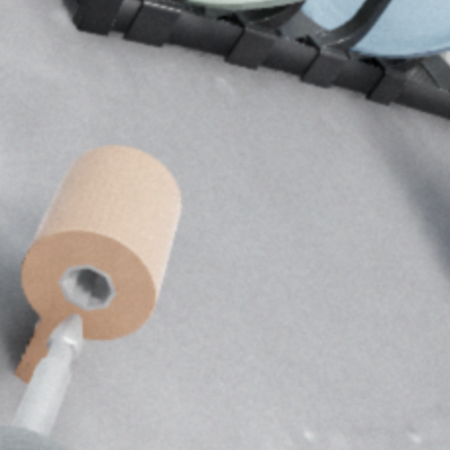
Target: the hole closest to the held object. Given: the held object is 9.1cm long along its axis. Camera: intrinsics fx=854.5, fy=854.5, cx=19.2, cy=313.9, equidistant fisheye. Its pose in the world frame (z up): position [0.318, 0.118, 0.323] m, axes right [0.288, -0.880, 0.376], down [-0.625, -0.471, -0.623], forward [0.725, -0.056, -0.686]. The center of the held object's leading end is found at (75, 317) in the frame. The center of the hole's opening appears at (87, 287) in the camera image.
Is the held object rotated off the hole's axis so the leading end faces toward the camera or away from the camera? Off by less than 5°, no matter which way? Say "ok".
ok
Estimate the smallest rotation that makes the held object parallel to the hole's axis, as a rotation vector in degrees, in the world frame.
[0, 0, 0]
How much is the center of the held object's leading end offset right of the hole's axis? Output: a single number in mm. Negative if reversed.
-0.2
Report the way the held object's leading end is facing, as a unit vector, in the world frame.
[1.00, -0.01, 0.00]
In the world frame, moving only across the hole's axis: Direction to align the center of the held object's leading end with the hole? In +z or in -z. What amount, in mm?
+z, 2.5 mm
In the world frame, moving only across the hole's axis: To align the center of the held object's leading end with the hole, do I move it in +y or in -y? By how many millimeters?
+y, 0.3 mm
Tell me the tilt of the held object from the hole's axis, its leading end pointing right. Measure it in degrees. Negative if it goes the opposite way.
0
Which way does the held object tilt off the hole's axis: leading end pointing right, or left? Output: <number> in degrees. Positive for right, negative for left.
0
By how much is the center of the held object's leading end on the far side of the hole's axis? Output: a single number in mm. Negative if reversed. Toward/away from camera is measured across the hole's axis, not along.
2.5
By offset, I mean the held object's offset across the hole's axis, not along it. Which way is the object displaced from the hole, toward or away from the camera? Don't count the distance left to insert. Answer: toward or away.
away
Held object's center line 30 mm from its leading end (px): (37, 413)
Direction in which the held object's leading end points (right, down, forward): [0.30, -0.62, 0.72]
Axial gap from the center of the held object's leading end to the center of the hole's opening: 8.0 mm
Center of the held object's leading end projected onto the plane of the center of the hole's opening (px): (83, 295)
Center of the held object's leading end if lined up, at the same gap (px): (79, 309)
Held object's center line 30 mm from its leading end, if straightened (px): (38, 413)
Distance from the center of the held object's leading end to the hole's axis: 2.5 mm
